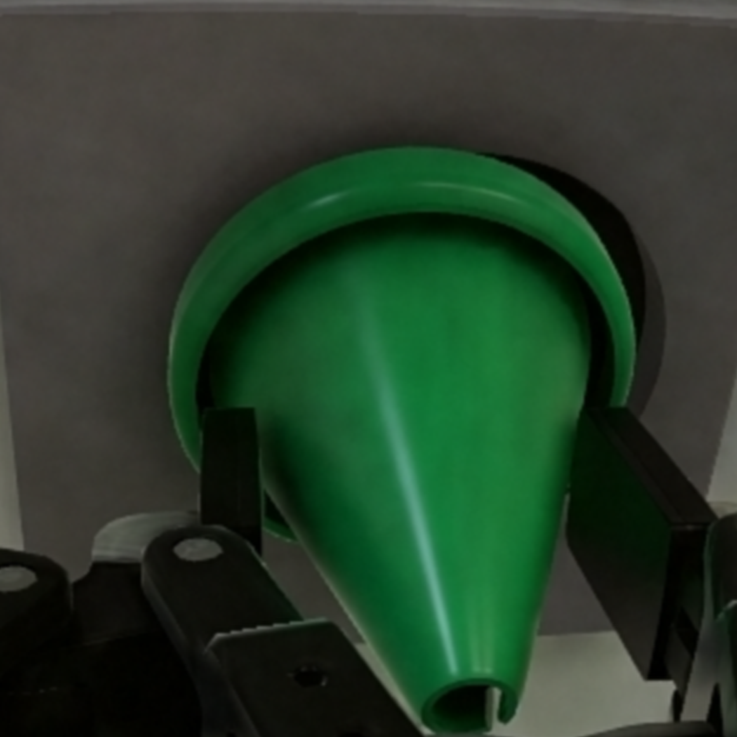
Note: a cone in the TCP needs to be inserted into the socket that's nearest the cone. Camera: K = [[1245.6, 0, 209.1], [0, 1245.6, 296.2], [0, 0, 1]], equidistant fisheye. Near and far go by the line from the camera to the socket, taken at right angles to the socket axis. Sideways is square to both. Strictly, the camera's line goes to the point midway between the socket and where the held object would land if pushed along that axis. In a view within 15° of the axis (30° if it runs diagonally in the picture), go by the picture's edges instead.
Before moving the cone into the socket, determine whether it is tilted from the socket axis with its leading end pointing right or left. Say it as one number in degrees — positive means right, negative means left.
3
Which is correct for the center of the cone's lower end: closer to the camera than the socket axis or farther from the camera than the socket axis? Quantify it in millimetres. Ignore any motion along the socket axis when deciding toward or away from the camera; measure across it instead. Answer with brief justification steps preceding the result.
Leading end at (399, 352), socket at (456, 361)
Gap along the axis ≈ 6.6 mm
Pushed straight in, it lands at (393, 331)
Its miss has a component of 48.7 px closer to the camera
Scale that way ≈ 5.39 px/mm
Offset = 48.7 / 5.39 = 9.0 mm
So: Closer, 9.0 mm
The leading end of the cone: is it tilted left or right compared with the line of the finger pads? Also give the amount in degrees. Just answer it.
0°
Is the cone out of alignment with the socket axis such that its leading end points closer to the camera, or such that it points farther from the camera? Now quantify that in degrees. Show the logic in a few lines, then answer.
Leading end at (399, 352)
50 mm back along its center line: (447, 591)
If it were straight, that would be at (457, 560)
The difference has a component of 28.2 px farther from the camera
At about 6.16 px/mm, that's 28.2 / 6.16 = 4.6 mm
Its back end leans asin(4.6 / 50) = 5° that way, so its leading end points closer to the camera
So: Closer, 5°
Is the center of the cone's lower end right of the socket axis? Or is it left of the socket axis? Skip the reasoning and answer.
Left
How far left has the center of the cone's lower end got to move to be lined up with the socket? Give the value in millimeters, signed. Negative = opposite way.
-8.1
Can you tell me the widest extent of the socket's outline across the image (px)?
438 px
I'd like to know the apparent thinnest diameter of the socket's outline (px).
372 px
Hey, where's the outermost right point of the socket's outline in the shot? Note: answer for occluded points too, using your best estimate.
(662, 291)
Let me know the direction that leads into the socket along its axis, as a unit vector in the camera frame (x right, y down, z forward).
[-0.01, -0.46, 0.89]
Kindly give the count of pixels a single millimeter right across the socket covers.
6.2
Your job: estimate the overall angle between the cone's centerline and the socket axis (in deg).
6°
